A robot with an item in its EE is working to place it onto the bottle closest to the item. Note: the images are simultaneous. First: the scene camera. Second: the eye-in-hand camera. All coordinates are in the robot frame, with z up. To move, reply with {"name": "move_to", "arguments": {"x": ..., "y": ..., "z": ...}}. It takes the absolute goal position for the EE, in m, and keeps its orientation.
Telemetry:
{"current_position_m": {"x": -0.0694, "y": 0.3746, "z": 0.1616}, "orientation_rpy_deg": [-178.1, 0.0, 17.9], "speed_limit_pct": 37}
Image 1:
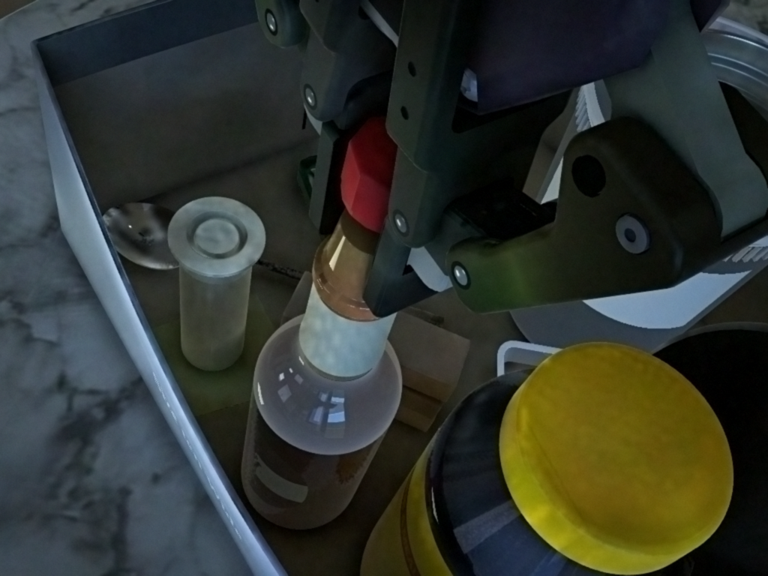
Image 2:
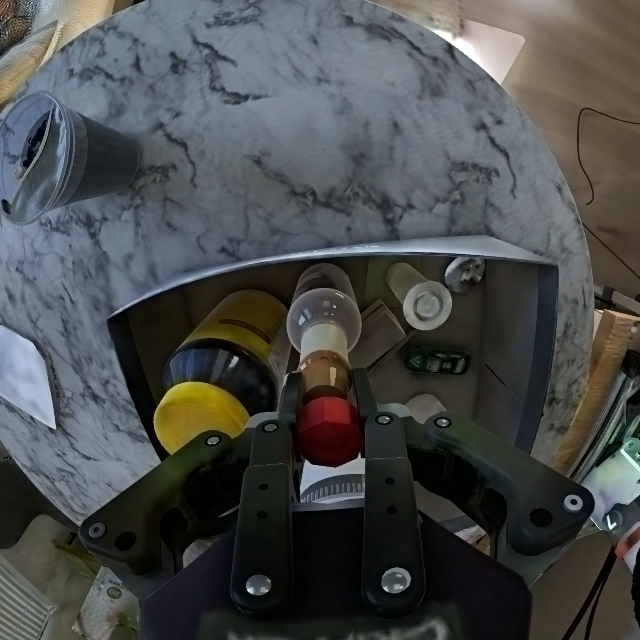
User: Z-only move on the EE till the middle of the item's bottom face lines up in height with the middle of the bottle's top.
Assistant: {"name": "move_to", "arguments": {"x": -0.0694, "y": 0.3746, "z": 0.1535}}

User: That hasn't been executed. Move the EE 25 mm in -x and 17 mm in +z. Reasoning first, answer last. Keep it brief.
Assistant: Now at {"x": -0.0694, "y": 0.3746, "z": 0.1616}
Move by {"x": -0.0250, "y": 0.0000, "z": 0.0170}
x: -0.0694 - 0.0250 = -0.0944
y: 0.3746 + 0.0000 = 0.3746
z: 0.1616 + 0.0170 = 0.1786
So: {"name": "move_to", "arguments": {"x": -0.0944, "y": 0.3746, "z": 0.1786}}
